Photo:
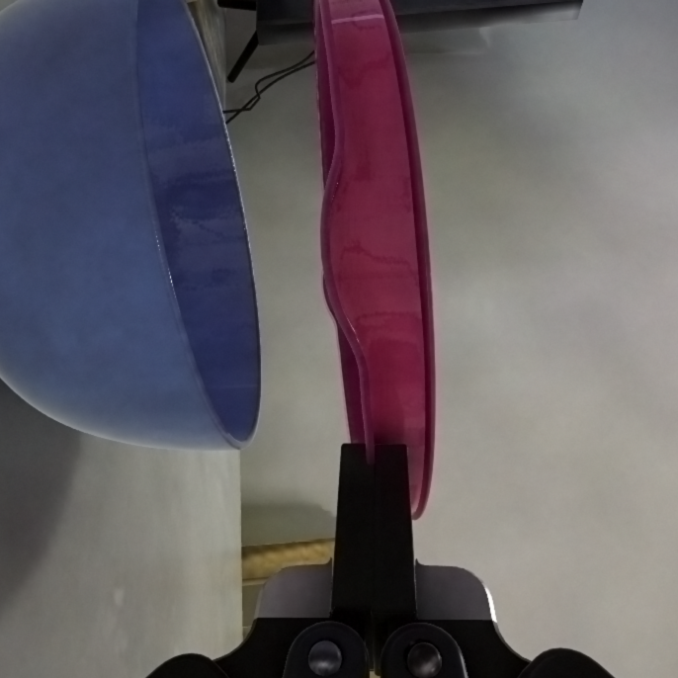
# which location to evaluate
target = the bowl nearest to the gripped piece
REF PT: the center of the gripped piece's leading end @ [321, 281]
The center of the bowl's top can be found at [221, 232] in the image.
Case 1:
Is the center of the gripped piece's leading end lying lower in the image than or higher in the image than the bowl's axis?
Lower
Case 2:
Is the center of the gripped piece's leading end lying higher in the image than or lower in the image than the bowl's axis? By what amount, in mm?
20.1 mm lower
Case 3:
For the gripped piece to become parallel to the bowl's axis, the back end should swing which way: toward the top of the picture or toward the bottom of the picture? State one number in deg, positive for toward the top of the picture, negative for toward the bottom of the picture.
+1.5
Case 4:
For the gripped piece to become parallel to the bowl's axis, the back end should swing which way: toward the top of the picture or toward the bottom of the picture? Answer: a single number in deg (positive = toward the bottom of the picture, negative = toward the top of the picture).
-1.5
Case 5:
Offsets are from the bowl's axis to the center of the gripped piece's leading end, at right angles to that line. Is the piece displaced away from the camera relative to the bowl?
No
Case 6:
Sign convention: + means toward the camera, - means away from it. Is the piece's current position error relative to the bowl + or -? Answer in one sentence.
The error is +.
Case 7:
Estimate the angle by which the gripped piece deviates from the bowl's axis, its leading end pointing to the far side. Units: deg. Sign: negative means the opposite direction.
-0.3
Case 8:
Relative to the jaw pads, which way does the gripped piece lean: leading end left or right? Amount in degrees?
82.7° left
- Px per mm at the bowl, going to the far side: 0.5
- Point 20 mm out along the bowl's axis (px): [279, 225]
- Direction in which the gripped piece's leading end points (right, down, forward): [-0.99, 0.10, -0.04]
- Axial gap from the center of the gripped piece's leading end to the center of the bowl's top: 31.8 mm
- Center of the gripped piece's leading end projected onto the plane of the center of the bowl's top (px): [226, 293]
